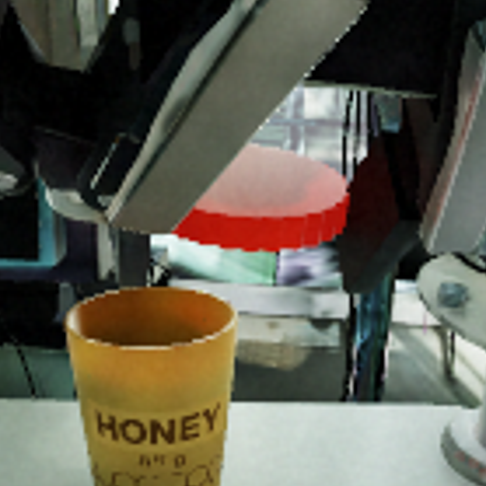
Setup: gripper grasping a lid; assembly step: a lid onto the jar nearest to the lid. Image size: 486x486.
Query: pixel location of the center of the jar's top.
(151, 313)
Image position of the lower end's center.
(240, 206)
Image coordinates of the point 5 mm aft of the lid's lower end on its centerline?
(242, 186)
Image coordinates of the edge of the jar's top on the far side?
(155, 284)
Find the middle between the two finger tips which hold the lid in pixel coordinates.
(239, 255)
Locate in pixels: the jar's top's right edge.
(239, 313)
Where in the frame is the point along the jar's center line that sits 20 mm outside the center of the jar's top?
(148, 238)
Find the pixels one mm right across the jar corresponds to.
3.9
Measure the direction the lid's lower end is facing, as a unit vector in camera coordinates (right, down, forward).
[0.01, 0.81, 0.58]
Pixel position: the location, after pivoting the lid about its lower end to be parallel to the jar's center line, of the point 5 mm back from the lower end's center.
(240, 185)
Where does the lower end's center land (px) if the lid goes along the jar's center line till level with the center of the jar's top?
(239, 324)
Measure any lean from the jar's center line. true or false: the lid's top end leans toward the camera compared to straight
true
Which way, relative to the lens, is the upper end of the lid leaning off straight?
Toward the lens
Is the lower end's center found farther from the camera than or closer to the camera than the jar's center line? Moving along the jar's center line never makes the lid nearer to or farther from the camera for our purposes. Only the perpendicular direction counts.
Closer
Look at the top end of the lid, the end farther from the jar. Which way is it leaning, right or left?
Right
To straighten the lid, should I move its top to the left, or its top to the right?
Top to the left
